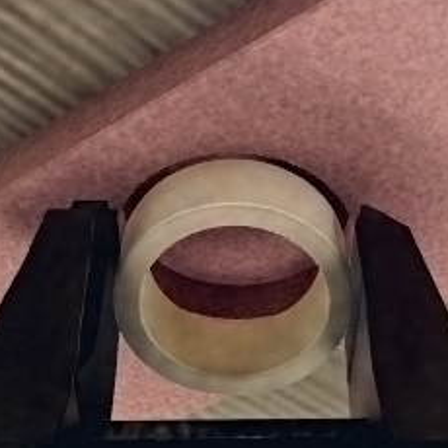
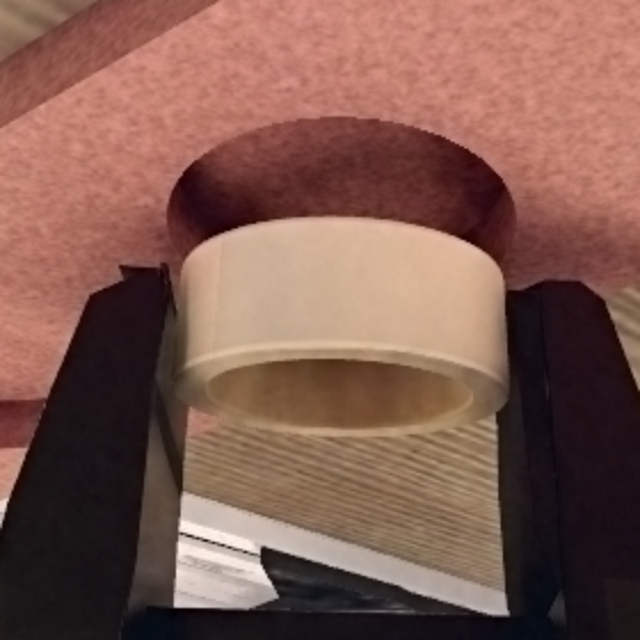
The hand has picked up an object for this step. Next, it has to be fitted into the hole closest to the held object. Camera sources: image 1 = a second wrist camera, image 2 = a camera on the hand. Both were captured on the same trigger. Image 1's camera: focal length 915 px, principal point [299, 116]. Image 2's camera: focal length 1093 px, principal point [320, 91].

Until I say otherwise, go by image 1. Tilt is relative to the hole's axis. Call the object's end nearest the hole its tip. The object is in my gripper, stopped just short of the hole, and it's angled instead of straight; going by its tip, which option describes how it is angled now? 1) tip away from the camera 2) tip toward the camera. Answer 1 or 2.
1
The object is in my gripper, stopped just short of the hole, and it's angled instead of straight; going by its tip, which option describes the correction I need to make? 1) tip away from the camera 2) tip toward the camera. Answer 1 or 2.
2
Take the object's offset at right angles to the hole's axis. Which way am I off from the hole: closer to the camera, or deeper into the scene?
Closer to the camera.
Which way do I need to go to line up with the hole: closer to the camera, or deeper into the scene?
Deeper into the scene.
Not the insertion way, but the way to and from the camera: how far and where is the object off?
2.8 mm too close to the camera
